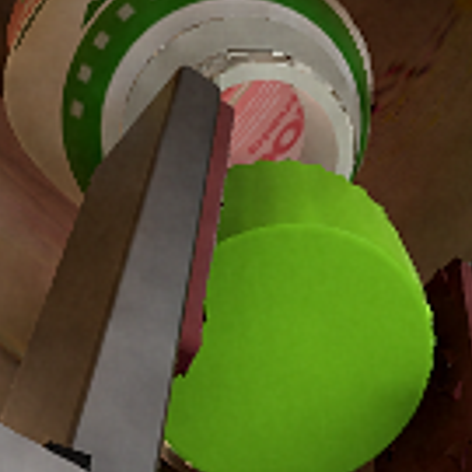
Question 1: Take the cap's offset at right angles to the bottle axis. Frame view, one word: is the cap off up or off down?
down
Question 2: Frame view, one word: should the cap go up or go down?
up
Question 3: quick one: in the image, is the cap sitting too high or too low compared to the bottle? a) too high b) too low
b
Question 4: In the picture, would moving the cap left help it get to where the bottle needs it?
No
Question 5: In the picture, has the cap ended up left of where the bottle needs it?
Yes
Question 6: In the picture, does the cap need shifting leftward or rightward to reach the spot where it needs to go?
It needs shifting rightward.
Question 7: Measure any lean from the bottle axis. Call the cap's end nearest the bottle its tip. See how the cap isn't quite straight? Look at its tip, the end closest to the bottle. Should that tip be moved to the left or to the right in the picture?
Left
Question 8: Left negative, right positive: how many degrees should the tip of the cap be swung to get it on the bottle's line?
-4.7°
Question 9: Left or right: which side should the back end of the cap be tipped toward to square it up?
Right
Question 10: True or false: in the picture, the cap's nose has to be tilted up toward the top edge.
False
